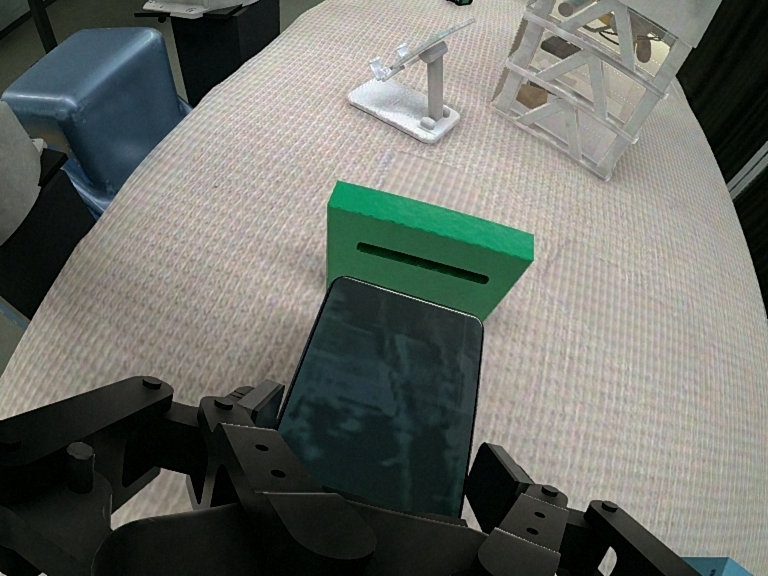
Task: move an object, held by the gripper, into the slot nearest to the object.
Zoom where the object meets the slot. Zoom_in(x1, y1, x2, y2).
zoom_in(150, 60, 600, 510)
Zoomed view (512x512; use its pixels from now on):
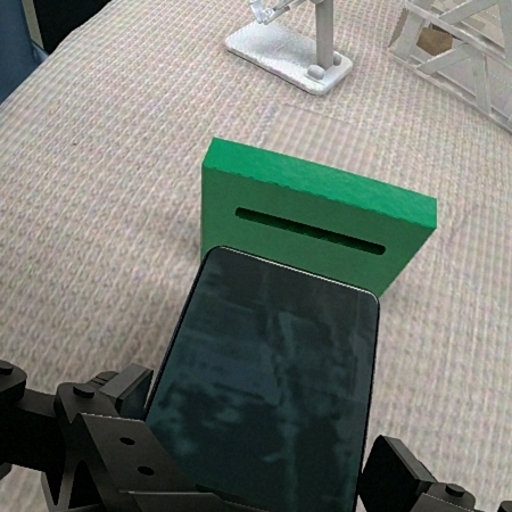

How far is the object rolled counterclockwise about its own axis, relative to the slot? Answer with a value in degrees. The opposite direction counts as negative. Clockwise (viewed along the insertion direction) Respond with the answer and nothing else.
-2

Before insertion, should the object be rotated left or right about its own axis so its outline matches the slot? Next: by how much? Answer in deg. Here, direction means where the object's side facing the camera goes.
Left, 2°

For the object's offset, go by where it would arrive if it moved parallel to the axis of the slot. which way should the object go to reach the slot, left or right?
right

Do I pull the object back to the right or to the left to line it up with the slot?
right

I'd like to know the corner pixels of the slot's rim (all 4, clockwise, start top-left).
(235,206), (387,247), (381,256), (234,216)

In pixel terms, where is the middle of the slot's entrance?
(311,231)

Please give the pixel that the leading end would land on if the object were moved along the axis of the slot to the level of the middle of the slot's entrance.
(310,207)

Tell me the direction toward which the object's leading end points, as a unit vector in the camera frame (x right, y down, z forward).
[0.22, -0.75, 0.63]

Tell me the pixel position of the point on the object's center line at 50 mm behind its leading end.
(270,379)

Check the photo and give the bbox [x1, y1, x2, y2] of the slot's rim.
[234, 206, 387, 256]

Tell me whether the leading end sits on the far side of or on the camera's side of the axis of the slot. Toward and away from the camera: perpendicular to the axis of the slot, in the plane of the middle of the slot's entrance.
Camera's side

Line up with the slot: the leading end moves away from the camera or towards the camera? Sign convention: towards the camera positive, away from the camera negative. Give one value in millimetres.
-18.1

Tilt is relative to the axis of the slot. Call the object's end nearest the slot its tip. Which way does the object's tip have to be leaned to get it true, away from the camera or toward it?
Toward

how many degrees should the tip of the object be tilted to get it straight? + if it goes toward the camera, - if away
+9°

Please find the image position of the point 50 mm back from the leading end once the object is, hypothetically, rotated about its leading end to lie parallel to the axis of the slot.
(270,386)

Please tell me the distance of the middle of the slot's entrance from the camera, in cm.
21.9 cm

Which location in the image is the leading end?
(296,270)

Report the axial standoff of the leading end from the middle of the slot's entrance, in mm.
33.0 mm
